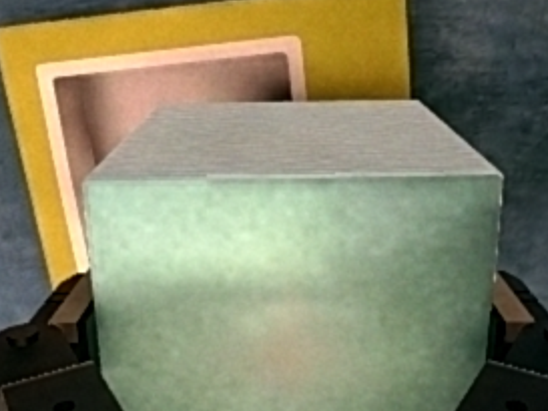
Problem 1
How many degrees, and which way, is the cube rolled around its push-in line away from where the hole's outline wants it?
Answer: 5° clockwise.
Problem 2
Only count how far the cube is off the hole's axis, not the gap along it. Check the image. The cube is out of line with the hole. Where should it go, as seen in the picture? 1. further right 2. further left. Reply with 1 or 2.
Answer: 2
